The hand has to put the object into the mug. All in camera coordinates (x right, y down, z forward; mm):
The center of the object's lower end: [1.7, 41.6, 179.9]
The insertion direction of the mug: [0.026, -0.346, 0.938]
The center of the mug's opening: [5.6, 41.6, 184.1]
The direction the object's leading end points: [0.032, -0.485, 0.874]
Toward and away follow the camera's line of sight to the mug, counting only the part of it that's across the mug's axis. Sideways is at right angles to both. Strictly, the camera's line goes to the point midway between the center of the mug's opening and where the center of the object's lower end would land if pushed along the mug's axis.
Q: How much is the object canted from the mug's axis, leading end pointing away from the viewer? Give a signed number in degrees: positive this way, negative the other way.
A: -8.8
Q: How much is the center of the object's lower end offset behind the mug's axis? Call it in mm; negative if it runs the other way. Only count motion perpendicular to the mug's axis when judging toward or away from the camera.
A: -1.5
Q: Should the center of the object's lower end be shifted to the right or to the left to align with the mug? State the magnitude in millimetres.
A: right, 3.8 mm
